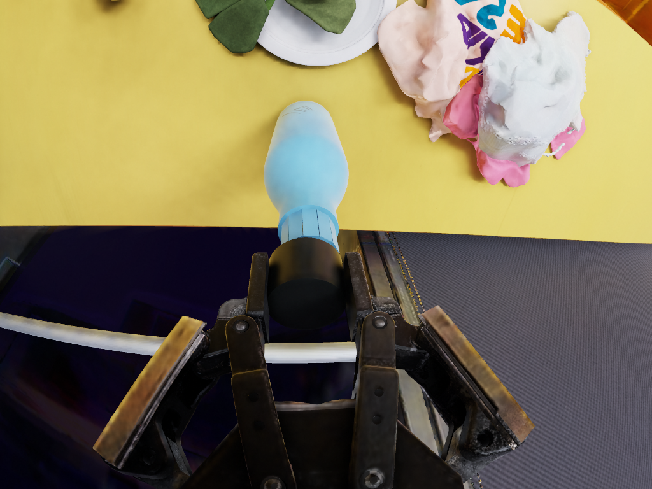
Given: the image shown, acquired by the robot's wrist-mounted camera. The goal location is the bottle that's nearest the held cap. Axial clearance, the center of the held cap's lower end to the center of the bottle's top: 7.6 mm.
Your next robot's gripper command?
Move the held cap 2.7 mm to the right and 1.9 mm further from the camera. Then guide it straight on.
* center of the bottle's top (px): (310, 259)
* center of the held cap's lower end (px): (305, 266)
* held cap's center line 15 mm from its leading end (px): (306, 287)
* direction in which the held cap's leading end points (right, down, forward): [-0.08, -0.62, 0.78]
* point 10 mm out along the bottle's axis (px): (310, 272)
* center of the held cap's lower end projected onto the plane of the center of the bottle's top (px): (304, 256)
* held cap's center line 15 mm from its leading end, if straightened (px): (306, 287)
